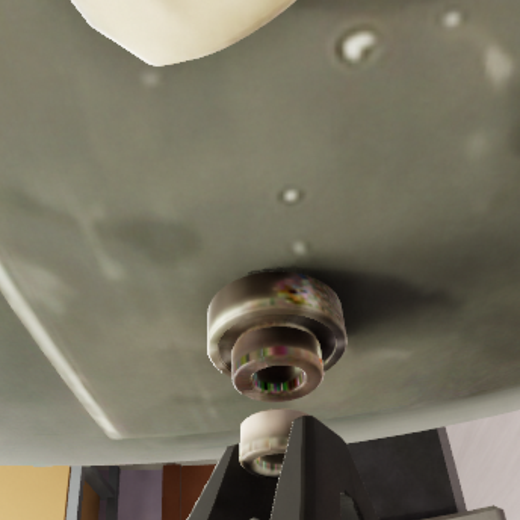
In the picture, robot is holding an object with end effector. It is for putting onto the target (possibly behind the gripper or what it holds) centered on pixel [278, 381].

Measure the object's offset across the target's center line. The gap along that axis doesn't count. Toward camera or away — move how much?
2.8 mm toward the camera.

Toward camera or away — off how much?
2.8 mm away from the camera.

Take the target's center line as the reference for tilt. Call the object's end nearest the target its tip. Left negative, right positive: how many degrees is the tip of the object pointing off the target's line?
4°

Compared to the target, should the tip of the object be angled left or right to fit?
Left.
